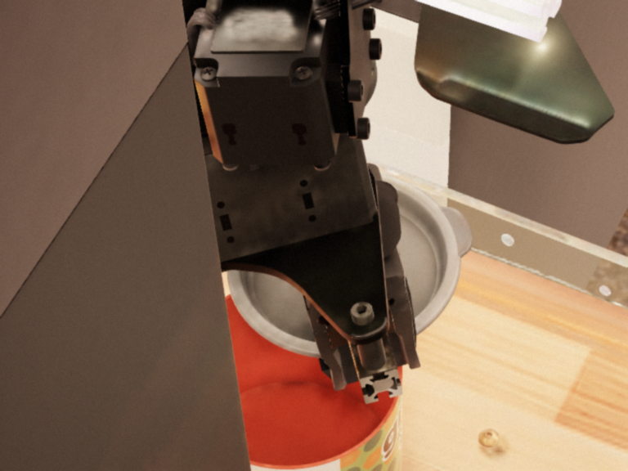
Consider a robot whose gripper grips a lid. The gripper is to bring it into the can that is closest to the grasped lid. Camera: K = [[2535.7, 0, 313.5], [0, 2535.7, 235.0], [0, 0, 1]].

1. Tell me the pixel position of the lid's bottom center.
[344, 274]
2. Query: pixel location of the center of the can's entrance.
[288, 371]
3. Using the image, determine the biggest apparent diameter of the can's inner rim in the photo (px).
219 px
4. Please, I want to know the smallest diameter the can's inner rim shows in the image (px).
182 px
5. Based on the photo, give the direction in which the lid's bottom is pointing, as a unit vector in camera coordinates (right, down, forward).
[0.08, 0.62, 0.78]
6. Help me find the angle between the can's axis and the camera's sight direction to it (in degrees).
34°
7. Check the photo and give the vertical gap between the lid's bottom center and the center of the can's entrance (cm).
0.64 cm
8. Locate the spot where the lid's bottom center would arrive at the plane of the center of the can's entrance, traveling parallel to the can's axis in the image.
[345, 287]
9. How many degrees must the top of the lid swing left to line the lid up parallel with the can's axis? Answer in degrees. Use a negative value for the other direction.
-4
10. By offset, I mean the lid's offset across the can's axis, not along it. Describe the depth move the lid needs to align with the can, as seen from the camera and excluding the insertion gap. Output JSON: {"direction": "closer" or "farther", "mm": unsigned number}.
{"direction": "closer", "mm": 28.1}
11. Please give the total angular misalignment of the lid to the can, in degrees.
4°
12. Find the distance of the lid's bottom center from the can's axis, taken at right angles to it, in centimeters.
3.27 cm
